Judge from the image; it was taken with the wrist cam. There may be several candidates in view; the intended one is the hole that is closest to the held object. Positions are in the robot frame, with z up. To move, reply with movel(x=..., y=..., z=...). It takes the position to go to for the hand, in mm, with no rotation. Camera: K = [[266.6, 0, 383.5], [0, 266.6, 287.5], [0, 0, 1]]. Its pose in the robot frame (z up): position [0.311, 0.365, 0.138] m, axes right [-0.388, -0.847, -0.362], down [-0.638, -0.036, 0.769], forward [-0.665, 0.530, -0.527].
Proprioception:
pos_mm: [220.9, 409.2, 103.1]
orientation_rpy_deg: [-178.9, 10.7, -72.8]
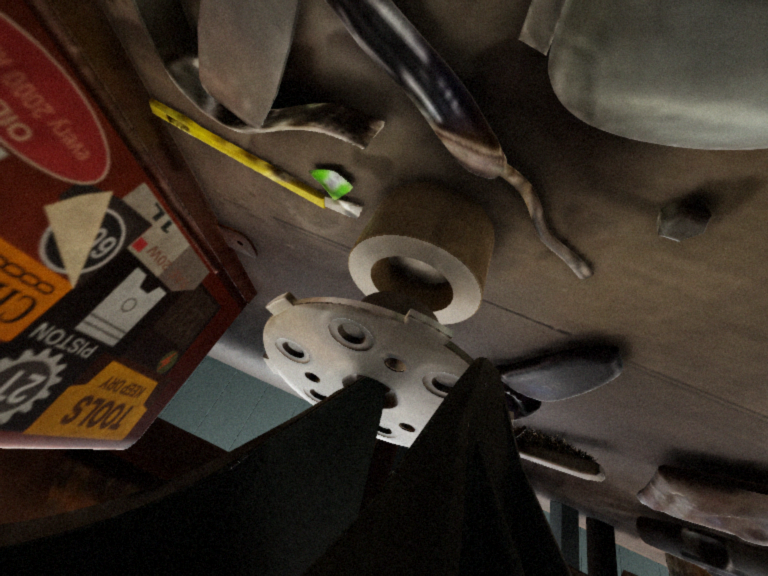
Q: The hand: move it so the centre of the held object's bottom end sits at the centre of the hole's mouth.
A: movel(x=220.7, y=410.5, z=76.7)
